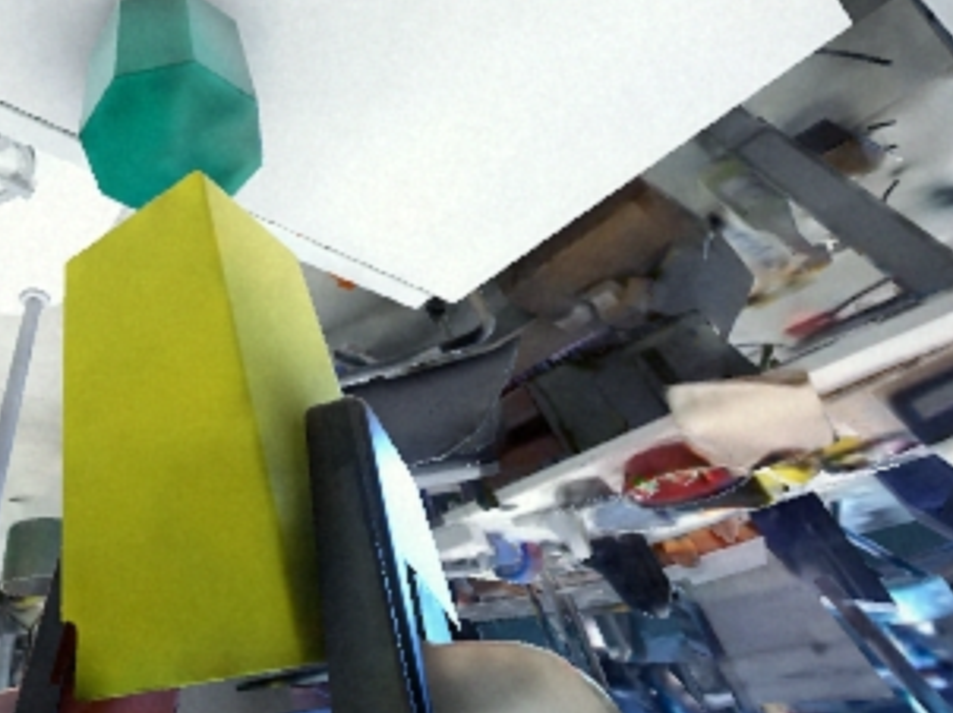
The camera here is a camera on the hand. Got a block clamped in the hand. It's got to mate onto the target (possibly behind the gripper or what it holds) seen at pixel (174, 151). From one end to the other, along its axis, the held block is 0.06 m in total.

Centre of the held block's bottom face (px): (183, 257)
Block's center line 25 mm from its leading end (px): (204, 386)
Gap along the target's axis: 29.6 mm
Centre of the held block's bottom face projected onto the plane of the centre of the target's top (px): (176, 158)
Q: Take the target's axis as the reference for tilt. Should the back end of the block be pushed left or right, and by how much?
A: Left, 4°
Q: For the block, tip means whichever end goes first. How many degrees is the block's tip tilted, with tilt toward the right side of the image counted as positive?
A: -4°
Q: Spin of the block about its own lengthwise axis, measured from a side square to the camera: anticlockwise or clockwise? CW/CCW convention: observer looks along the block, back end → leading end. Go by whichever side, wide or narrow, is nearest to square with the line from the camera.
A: Anticlockwise
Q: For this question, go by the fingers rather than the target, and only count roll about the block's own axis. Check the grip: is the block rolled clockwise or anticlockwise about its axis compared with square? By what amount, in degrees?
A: 6° anticlockwise
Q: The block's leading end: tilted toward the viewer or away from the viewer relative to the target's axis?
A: Toward
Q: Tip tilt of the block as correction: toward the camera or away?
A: As correction, the tip should be tilted 6° away from the camera.
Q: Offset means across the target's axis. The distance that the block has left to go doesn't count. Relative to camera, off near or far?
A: Far
